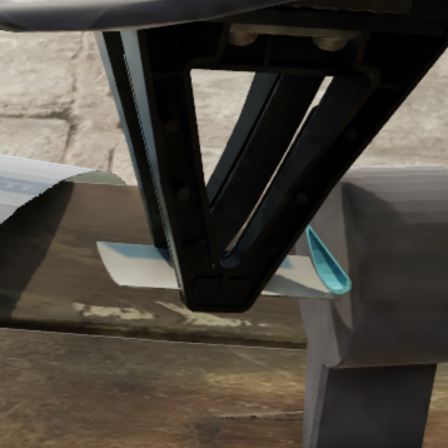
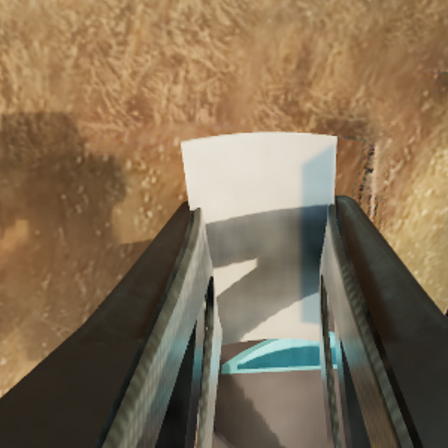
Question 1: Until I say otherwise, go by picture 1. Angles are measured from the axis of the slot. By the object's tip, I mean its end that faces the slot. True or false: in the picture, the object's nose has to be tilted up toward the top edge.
True

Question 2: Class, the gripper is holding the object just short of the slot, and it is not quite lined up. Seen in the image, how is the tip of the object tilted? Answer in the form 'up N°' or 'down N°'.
down 5.7°

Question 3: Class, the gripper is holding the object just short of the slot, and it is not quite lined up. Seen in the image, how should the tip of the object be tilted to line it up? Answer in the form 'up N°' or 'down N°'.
up 5.7°

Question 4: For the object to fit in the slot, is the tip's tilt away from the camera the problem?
Yes

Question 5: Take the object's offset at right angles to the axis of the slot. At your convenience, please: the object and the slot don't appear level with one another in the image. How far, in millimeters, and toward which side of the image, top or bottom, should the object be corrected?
Toward the top, 3 mm

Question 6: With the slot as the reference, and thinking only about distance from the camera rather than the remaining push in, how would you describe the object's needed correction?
Further from the camera

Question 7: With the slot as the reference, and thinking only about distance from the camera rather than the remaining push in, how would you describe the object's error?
Closer to the camera than the target
